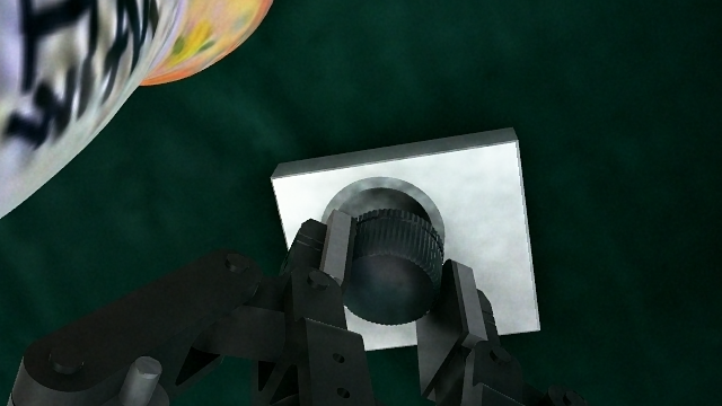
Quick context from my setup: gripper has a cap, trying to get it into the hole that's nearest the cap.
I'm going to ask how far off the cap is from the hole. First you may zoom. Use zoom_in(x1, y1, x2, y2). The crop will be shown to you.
zoom_in(280, 140, 510, 370)
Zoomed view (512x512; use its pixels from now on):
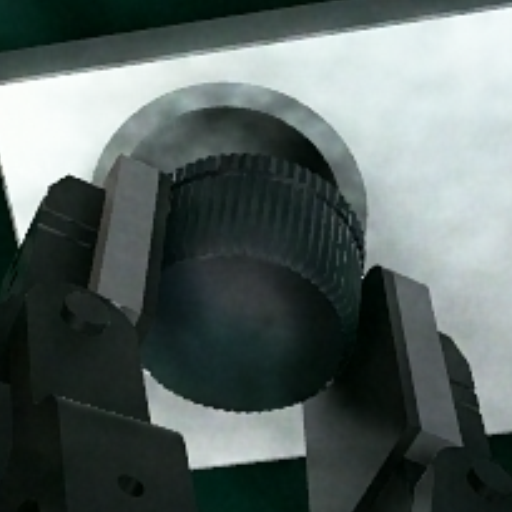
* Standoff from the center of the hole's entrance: 10 mm
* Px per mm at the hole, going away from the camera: 6.8
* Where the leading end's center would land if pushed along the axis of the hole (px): [252, 214]
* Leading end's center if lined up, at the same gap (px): [223, 243]
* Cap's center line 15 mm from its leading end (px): [237, 324]

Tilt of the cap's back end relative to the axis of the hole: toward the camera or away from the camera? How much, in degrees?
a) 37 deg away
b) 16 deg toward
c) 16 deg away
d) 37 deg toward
c
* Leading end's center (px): [249, 244]
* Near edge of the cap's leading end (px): [259, 153]
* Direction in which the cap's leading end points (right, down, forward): [0.13, -0.60, 0.79]
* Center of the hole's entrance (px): [227, 213]
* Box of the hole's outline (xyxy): [113, 106, 341, 315]
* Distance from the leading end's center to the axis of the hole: 3 mm
